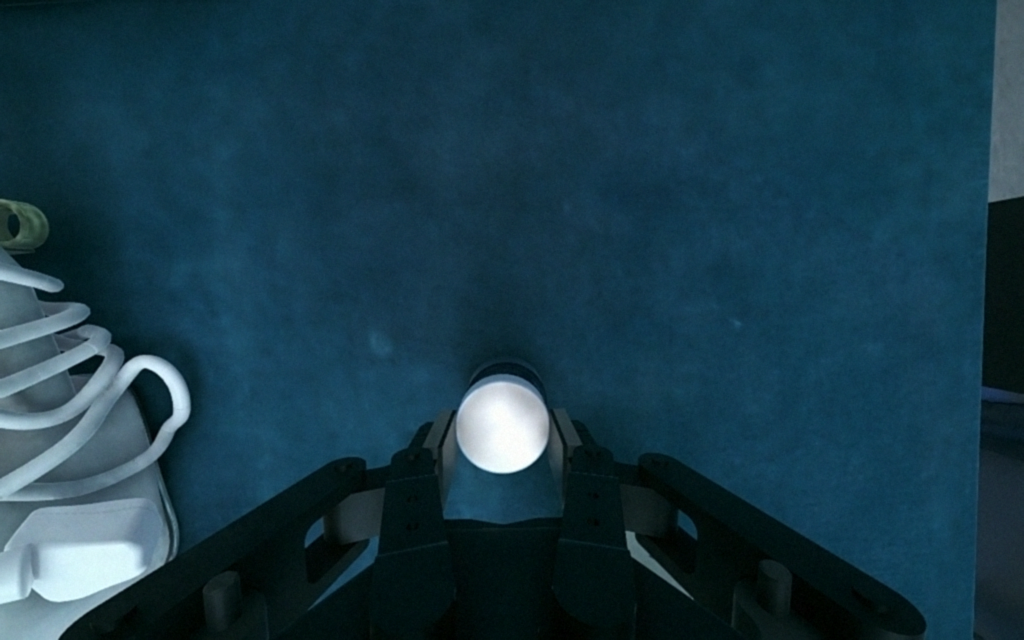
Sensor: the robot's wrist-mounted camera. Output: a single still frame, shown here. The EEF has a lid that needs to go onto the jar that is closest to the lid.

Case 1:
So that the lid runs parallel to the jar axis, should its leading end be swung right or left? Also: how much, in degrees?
1° left

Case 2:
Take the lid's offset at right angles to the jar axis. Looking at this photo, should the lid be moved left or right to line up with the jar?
It should be moved right.

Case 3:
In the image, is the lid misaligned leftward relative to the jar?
Yes

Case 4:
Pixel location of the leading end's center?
(502, 417)

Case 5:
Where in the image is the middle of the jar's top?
(506, 410)

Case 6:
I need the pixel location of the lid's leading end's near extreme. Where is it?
(500, 374)

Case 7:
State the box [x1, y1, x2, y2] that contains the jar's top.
[469, 373, 544, 446]

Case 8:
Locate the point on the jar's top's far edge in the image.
(508, 447)

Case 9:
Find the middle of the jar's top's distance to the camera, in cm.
17.5 cm

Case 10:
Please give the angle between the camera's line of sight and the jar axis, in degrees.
19

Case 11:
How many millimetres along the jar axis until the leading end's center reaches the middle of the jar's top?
9 mm

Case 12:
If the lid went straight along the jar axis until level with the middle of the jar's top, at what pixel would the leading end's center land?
(502, 411)

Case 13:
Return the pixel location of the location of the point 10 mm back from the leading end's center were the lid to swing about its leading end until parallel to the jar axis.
(503, 426)

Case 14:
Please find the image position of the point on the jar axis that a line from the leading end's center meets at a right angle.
(507, 416)
